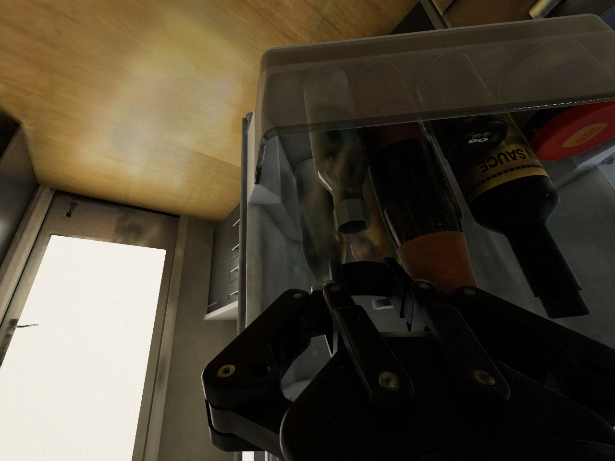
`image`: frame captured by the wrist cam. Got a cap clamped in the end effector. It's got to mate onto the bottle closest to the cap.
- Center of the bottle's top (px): (353, 227)
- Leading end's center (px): (363, 266)
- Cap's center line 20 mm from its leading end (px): (365, 297)
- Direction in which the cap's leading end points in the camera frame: [0.03, -0.94, 0.34]
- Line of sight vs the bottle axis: 66°
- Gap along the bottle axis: 30.0 mm
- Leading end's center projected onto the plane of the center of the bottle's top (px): (355, 225)

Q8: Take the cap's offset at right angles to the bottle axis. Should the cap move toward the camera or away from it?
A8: away

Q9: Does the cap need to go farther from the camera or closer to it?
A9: Farther from the camera, by 3.6 mm.
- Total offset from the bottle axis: 4.0 mm
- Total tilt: 9°
